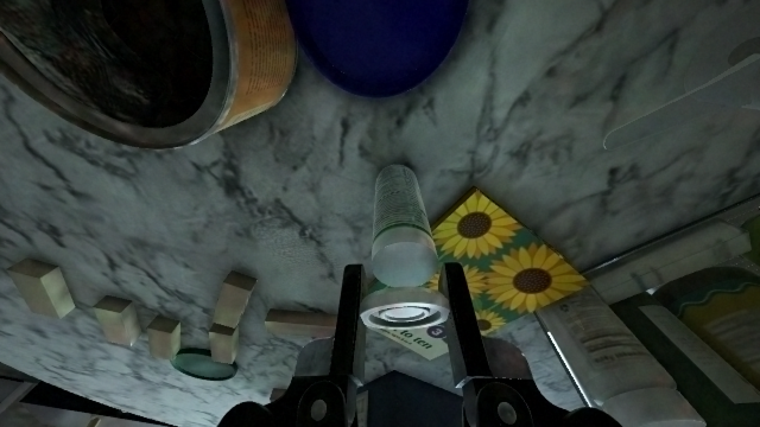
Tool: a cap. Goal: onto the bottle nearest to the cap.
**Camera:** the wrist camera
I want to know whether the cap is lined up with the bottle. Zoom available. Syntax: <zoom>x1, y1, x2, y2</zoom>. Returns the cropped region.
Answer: <zoom>340, 230, 480, 370</zoom>
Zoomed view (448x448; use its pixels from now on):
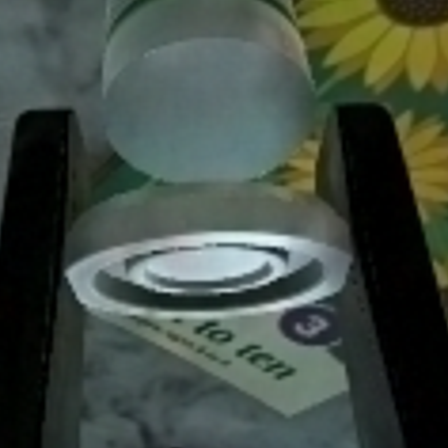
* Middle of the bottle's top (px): (208, 118)
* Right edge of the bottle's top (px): (319, 110)
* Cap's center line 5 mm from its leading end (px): (207, 275)
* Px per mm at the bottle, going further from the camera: 5.2
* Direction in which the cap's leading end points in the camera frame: [-0.02, -0.77, 0.64]
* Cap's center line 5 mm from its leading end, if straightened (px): (206, 269)
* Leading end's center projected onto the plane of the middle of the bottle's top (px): (196, 130)
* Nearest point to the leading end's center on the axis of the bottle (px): (218, 217)
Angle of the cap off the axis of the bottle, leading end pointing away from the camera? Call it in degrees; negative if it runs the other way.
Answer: -16.5
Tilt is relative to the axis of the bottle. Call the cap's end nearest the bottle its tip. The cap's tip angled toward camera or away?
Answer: toward
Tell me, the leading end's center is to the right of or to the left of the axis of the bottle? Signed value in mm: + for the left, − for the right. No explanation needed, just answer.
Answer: 2
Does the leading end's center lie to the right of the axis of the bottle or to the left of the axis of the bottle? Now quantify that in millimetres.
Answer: Left, 2 mm
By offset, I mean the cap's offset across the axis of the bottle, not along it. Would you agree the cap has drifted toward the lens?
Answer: No
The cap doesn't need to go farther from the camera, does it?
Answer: No, it doesn't.
